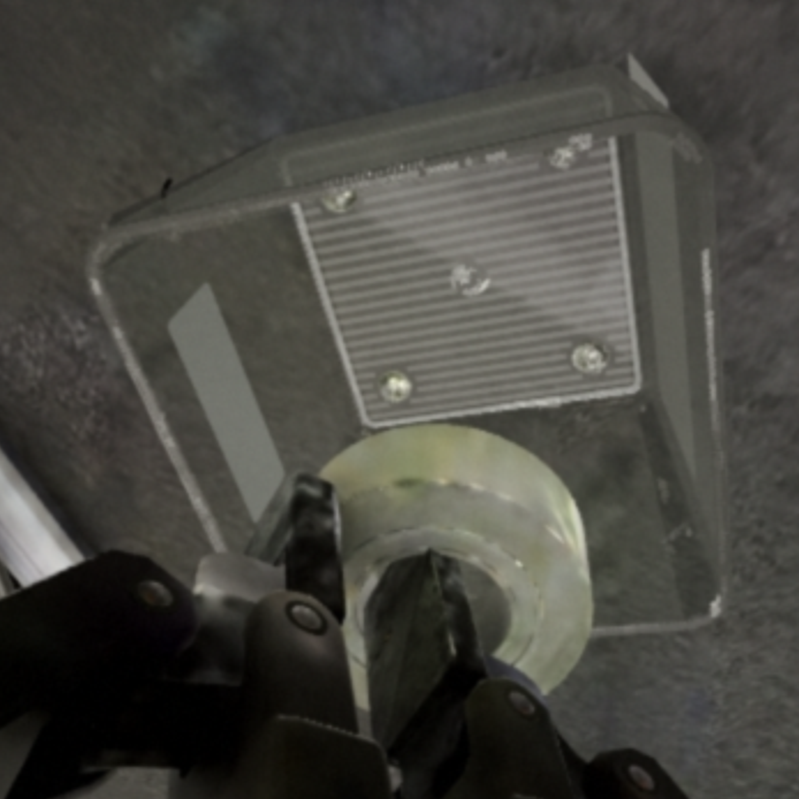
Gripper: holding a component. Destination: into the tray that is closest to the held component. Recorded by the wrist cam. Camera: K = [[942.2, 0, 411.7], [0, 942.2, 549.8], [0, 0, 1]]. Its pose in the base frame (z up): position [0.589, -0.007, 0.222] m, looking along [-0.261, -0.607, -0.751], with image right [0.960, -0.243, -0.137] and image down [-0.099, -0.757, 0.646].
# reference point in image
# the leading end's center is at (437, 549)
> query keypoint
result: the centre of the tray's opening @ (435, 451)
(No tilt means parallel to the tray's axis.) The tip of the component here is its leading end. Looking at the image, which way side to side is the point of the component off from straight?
Left
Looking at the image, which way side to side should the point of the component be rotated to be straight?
Right
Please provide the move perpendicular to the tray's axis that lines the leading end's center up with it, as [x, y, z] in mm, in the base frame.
[2.4, 16.2, 0.0]
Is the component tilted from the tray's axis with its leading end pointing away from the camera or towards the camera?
Away
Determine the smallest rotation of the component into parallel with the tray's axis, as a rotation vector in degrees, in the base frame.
[4, -5, 0]
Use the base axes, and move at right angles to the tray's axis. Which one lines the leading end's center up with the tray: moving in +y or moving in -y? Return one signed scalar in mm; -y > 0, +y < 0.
-16.2
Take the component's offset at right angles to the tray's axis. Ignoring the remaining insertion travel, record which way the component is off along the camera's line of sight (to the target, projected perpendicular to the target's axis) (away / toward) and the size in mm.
Away, 15.9 mm
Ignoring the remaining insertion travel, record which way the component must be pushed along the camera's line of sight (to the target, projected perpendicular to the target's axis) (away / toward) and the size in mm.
Toward, 15.9 mm
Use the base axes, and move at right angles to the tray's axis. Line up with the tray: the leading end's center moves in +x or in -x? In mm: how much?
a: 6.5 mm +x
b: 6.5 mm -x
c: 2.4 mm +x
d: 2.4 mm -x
c
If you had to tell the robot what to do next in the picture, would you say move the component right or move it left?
I'd say move it left.
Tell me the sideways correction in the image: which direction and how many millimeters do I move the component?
Left, 3.8 mm
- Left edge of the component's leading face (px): (293, 525)
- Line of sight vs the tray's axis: 35 degrees
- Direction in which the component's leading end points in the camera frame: [0.08, -0.59, 0.81]
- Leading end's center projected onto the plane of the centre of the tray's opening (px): (442, 522)
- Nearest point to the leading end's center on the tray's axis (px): (429, 477)
